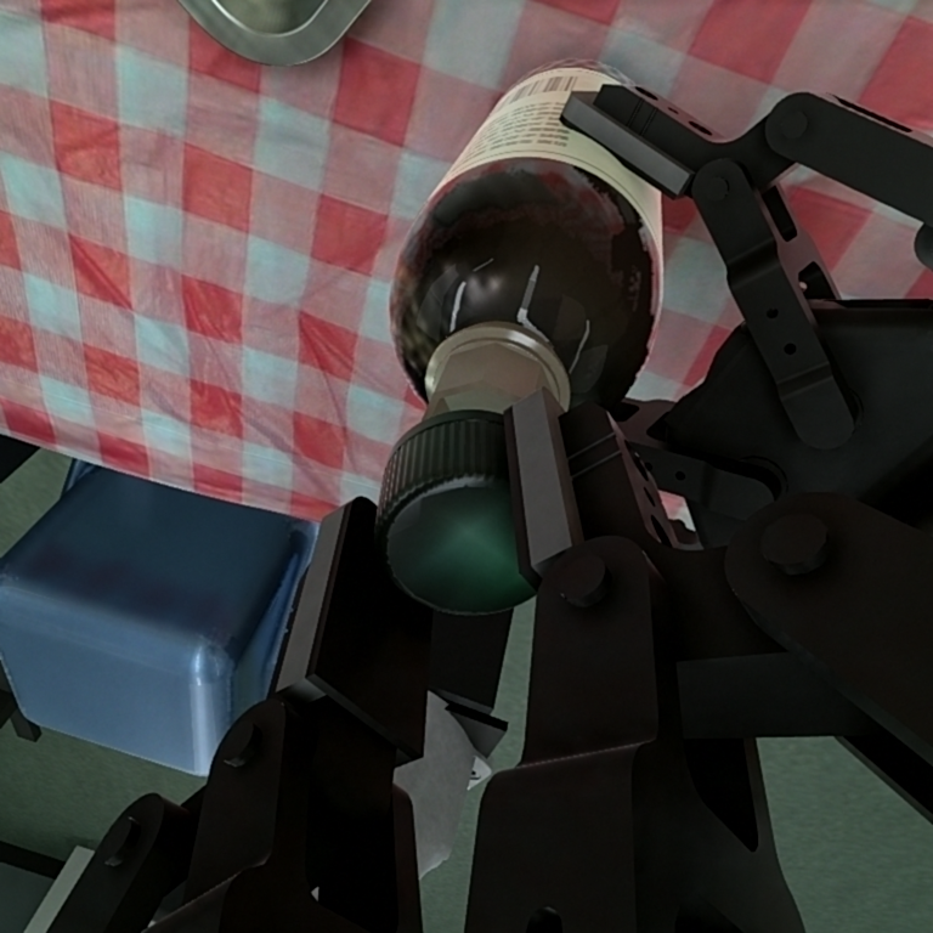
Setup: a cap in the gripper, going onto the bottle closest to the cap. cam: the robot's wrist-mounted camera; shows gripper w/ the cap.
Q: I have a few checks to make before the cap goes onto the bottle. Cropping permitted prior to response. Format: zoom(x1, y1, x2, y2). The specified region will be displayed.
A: zoom(330, 290, 660, 620)
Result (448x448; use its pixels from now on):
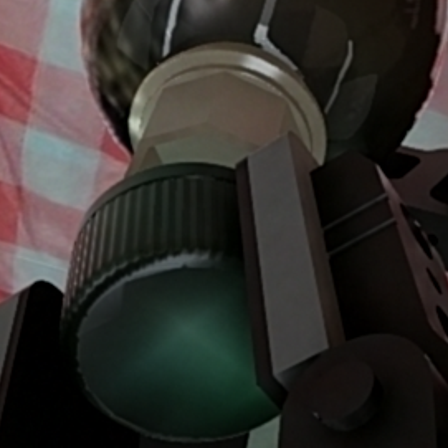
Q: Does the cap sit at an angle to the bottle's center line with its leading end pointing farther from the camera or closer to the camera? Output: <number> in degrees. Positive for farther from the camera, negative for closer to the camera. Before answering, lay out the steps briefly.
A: Leading end at (191, 262)
10 mm back along its center line: (190, 314)
If it were straight, that would be at (173, 316)
The difference has a component of 6.6 px closer to the camera
At about 6.09 px/mm, that's 6.6 / 6.09 = 1.1 mm
Its tail end leans asin(1.1 / 10) = 6° that way, so its leading end points farther from the camera
Final answer: 6
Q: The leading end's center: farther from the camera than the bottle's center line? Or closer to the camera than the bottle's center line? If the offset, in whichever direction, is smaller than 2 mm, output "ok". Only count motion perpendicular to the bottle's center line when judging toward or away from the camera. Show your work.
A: Leading end at (191, 262), bottle at (206, 200)
Gap along the axis ≈ 11.6 mm
Pushed straight on, it lands at (208, 207)
Its miss has a component of 5.9 px farther from the camera
Scale that way ≈ 5.89 px/mm
Offset = 5.9 / 5.89 = 1.0 mm
Final answer: ok
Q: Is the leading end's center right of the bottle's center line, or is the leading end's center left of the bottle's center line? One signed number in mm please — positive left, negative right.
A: -0.6
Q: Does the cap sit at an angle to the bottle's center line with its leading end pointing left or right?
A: left
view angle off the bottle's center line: 38°
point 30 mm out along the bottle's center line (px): (154, 360)
